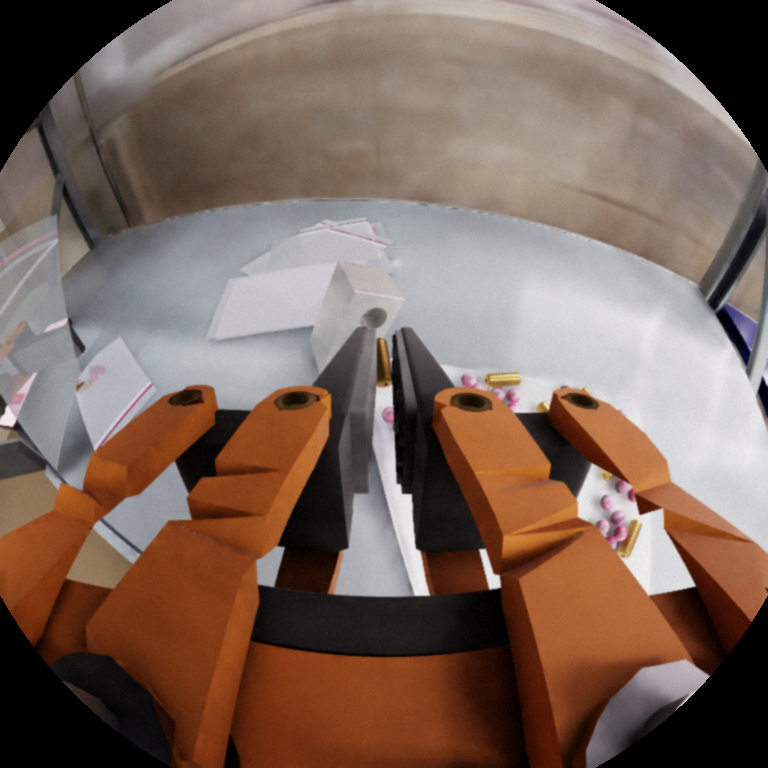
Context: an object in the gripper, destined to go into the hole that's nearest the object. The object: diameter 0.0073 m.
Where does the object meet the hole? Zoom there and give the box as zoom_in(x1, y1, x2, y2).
zoom_in(330, 280, 460, 410)
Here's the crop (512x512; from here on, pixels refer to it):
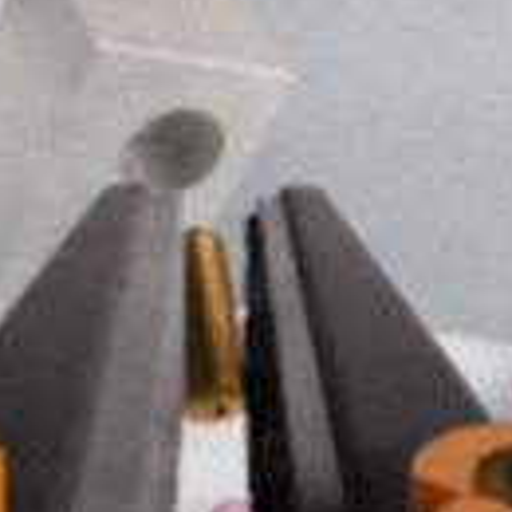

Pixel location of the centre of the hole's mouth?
(172, 154)

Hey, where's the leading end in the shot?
(188, 244)

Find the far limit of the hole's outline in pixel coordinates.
(189, 188)

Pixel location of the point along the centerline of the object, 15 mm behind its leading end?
(210, 371)

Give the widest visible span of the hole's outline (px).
112 px

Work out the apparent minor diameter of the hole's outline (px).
78 px

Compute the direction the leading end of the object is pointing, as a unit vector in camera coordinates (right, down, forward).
[-0.15, -0.89, 0.43]

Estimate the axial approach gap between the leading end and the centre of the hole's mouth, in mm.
17.0 mm

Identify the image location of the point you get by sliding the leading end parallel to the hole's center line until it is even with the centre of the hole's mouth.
(136, 141)

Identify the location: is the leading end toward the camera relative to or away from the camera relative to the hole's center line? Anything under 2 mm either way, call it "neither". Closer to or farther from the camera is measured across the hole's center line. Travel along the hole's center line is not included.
toward

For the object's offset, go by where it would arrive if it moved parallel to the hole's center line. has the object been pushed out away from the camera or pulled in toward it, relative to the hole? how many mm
pulled in toward the camera, 4.4 mm

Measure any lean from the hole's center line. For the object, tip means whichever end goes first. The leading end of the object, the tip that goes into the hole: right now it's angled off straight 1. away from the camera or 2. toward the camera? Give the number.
2

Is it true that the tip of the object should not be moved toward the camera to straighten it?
Yes

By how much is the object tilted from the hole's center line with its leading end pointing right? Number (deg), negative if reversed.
+13.9

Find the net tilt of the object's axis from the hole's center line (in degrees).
14.8°

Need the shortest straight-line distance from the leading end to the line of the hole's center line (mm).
5.3 mm
